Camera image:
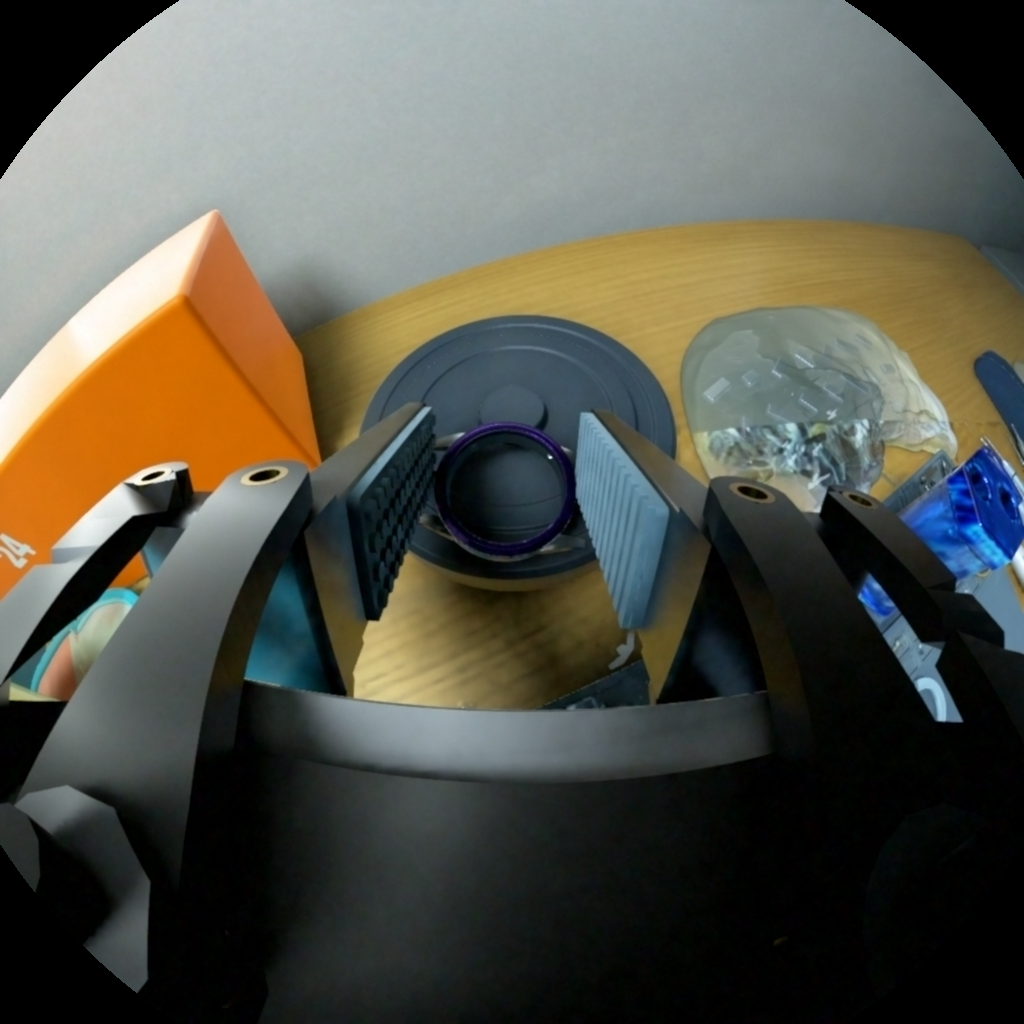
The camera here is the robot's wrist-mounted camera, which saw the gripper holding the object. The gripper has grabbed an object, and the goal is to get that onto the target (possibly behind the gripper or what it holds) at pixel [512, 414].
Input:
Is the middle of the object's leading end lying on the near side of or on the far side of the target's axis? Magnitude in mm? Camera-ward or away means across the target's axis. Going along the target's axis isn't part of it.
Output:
34 mm to the near side
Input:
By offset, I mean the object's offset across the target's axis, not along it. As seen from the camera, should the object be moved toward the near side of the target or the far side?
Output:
far
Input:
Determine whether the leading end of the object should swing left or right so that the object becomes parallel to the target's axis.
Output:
right
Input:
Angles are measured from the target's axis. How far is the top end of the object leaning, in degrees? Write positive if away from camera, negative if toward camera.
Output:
-10°
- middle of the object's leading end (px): (505, 495)
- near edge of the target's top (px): (539, 572)
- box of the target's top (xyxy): [357, 313, 676, 574]
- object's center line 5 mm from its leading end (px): (505, 489)
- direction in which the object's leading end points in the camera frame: [-0.03, 0.27, 0.96]
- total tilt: 11°
